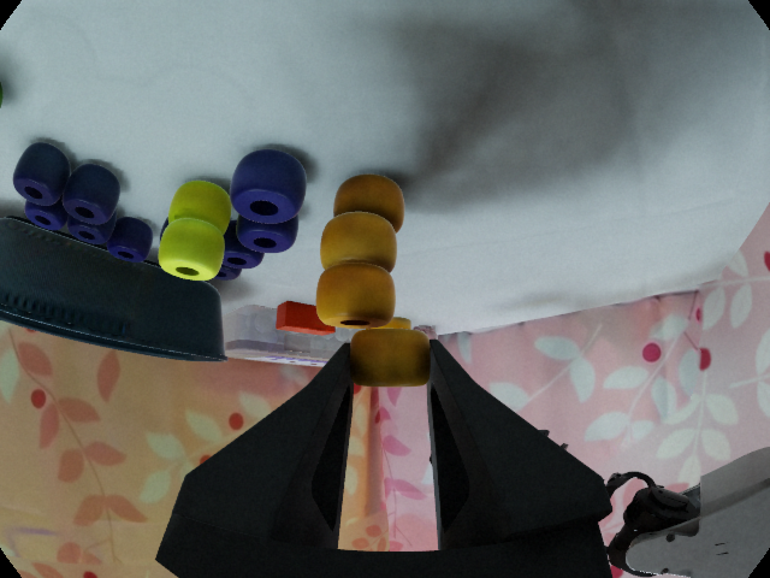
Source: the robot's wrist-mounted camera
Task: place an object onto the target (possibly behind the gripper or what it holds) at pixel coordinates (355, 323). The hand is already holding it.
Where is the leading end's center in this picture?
(390, 332)

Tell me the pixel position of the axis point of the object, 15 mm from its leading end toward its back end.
(390, 375)

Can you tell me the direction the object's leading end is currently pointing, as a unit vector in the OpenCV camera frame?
[0.01, -0.97, 0.25]

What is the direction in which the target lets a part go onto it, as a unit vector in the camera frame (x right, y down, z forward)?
[0.00, -0.96, 0.30]

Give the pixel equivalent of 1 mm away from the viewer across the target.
0.6

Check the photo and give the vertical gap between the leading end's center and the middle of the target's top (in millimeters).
3 mm

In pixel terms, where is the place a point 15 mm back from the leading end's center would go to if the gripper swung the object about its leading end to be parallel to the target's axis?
(390, 375)

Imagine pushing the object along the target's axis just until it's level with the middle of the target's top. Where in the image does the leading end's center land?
(390, 323)

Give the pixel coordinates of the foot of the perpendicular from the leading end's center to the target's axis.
(355, 332)

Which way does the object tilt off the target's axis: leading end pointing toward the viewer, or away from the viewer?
Toward

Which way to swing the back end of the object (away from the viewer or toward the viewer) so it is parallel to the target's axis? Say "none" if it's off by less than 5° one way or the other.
none

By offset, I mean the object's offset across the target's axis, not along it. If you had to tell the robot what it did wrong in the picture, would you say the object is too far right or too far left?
I'd say it's too far right.

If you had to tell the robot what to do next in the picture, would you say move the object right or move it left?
I'd say move it left.

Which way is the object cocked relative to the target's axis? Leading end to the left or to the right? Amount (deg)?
Right, 0.5°
